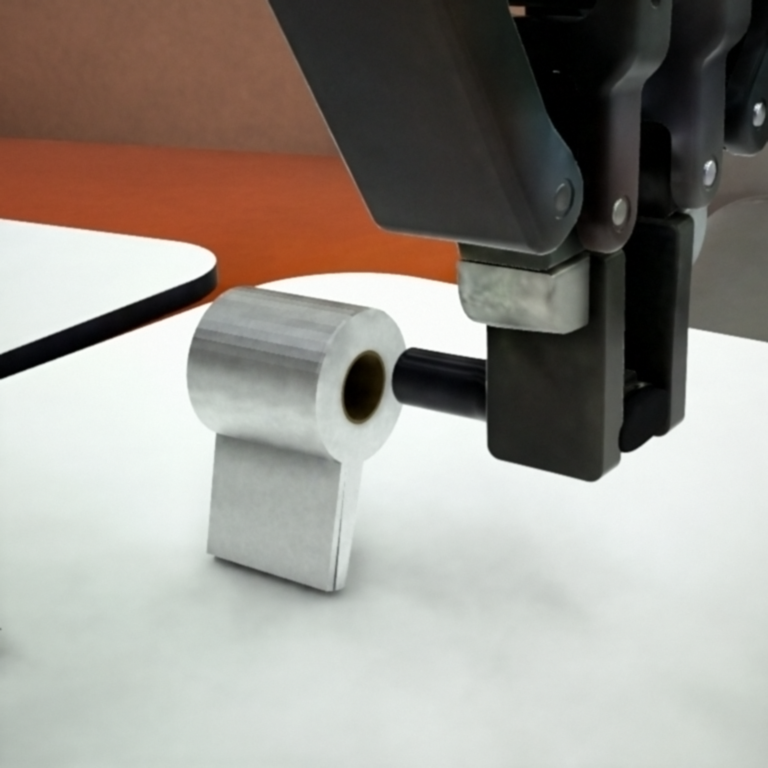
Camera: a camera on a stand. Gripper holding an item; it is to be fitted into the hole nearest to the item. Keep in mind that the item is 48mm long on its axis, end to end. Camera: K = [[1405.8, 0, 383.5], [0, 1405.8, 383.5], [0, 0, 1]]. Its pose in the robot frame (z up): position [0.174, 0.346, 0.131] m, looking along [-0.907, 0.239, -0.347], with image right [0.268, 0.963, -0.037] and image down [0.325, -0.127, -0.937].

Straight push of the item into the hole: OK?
No. Shift the item 3.8 mm toward the bottom of the picture and 3.7 mm to the far side. Then push it straight in.
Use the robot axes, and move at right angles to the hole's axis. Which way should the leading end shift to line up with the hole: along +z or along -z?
-z
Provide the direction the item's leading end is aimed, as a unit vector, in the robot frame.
[-0.78, -0.63, -0.01]
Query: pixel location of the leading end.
(407, 375)
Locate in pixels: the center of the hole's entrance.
(364, 387)
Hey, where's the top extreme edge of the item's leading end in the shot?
(413, 346)
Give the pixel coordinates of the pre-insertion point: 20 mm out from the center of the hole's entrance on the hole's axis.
(453, 406)
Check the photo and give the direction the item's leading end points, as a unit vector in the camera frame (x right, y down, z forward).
[-0.81, -0.16, 0.56]
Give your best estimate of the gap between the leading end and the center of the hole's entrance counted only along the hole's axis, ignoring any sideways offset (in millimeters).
11.3
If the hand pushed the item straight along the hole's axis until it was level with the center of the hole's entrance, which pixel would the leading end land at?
(357, 365)
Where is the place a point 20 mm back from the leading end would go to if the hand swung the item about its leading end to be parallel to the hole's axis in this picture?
(502, 394)
